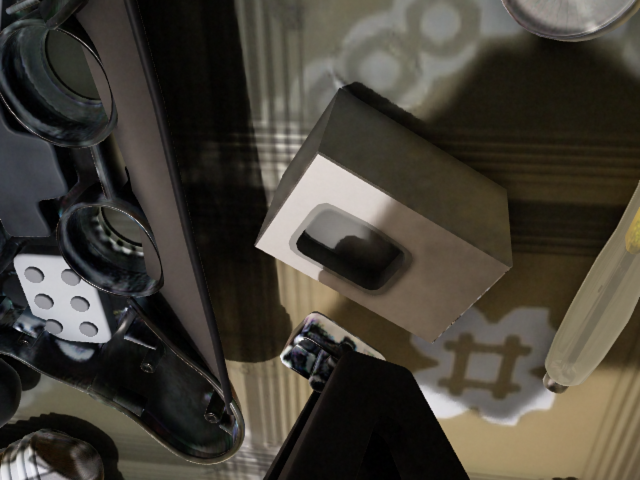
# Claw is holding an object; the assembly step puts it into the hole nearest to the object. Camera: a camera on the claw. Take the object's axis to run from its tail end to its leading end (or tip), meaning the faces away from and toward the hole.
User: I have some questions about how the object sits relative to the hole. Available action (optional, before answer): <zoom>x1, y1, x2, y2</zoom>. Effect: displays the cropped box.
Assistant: <zoom>210, 120, 510, 420</zoom>
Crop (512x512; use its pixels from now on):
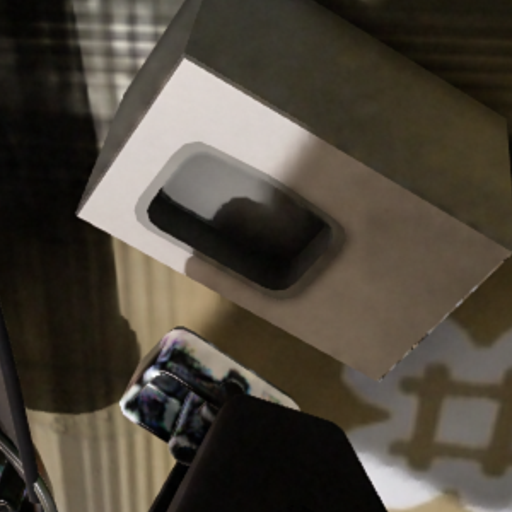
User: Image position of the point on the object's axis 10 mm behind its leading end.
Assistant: (197, 447)
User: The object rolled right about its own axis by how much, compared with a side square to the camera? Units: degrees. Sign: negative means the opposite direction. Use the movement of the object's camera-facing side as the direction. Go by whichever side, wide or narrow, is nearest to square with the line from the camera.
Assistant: +17
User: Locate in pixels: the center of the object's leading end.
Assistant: (220, 386)
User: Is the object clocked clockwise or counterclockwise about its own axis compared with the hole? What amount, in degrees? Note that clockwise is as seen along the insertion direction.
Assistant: 0 degrees
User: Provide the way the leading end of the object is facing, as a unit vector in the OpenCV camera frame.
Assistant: [0.28, -0.56, 0.78]
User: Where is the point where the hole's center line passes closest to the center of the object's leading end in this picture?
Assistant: (219, 322)
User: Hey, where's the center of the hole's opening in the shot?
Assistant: (240, 222)
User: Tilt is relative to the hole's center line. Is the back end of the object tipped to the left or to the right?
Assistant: left
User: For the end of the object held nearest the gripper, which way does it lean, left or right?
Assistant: left
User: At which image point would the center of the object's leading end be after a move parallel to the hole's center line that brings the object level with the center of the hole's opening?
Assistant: (241, 285)
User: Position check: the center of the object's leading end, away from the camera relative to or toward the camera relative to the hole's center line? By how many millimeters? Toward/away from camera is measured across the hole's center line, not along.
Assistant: 10.2 mm away
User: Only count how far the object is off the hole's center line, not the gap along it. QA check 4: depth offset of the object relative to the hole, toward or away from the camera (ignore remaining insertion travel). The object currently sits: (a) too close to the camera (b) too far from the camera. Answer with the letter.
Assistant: b
